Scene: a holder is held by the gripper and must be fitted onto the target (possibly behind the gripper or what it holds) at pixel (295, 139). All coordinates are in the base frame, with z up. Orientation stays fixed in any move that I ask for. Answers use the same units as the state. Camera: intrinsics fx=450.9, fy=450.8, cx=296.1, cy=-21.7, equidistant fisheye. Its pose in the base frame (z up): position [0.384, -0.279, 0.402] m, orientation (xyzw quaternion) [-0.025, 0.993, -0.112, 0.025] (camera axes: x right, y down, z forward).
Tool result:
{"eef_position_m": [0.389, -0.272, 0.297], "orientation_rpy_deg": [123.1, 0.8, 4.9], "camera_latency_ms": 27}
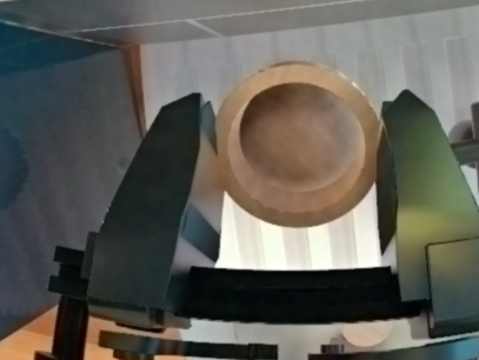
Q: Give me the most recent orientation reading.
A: [123.1, 0.8, 4.9]
